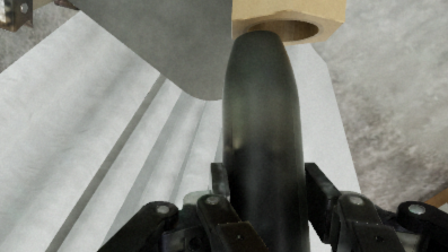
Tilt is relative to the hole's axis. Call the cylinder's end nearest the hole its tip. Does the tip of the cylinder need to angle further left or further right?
Further right

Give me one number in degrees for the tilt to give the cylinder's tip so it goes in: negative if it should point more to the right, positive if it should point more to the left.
-6°

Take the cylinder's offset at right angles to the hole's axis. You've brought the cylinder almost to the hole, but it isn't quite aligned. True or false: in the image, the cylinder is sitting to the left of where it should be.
True

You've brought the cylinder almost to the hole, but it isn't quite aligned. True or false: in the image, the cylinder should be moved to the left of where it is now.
False

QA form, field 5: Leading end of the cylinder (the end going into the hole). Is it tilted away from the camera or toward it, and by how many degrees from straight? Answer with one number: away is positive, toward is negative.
12°
